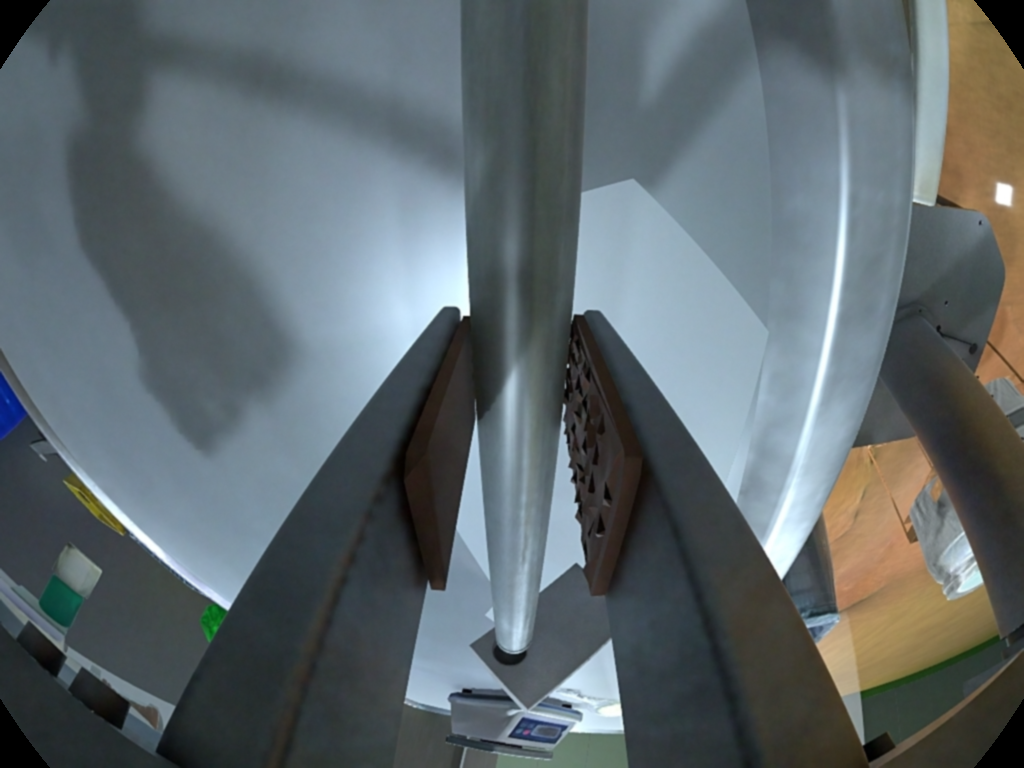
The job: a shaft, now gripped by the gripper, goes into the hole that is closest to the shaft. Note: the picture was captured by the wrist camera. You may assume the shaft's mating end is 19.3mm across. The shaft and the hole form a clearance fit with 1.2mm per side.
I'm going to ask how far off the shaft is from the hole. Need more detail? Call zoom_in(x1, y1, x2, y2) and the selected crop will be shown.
zoom_in(460, 590, 560, 690)
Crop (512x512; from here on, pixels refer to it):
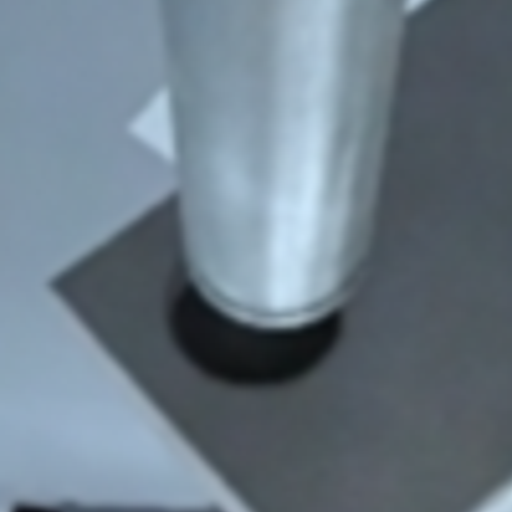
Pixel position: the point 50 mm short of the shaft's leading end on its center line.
[280, 82]
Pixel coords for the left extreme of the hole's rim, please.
[163, 302]
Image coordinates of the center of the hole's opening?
[254, 303]
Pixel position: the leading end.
[276, 245]
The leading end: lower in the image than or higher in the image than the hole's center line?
lower
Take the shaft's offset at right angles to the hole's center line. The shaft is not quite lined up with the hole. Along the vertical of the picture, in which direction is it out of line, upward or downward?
Downward
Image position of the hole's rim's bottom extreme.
[254, 386]
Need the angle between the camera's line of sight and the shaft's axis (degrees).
17 degrees
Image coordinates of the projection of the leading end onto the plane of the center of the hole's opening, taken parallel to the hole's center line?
[273, 317]
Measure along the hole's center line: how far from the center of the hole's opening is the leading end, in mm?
Can't tell exactly from nearly end-on: about 31 to 59 mm. A side view would settle it.
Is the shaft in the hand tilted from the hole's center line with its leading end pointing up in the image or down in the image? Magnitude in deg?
down, 2 degrees
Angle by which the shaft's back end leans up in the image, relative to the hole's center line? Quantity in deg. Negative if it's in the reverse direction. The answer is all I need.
2
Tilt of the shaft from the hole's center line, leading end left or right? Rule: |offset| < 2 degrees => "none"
none
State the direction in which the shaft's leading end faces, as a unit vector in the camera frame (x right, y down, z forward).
[0.00, 0.79, 0.61]
